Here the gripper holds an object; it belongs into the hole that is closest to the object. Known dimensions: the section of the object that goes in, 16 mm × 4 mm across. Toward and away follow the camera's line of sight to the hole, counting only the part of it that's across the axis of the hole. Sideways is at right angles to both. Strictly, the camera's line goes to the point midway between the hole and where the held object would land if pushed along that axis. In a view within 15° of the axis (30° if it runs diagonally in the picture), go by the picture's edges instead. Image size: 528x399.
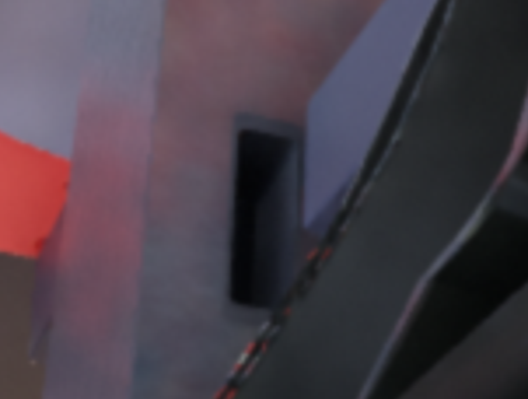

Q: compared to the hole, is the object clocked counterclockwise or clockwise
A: clockwise

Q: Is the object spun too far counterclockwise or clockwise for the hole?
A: Clockwise

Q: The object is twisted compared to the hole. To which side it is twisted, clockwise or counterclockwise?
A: Clockwise

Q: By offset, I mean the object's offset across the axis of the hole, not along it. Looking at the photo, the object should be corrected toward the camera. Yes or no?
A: Yes

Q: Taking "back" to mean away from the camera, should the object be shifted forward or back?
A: forward

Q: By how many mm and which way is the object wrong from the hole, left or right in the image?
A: 2 mm right

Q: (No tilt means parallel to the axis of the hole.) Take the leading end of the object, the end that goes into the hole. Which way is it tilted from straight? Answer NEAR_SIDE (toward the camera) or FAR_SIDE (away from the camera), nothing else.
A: NEAR_SIDE

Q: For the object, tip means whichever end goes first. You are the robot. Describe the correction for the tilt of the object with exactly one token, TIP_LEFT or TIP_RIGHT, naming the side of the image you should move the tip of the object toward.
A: TIP_RIGHT

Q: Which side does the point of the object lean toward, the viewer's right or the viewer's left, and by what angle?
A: The viewer's left, 3°

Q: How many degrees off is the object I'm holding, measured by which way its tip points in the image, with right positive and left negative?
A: -3°
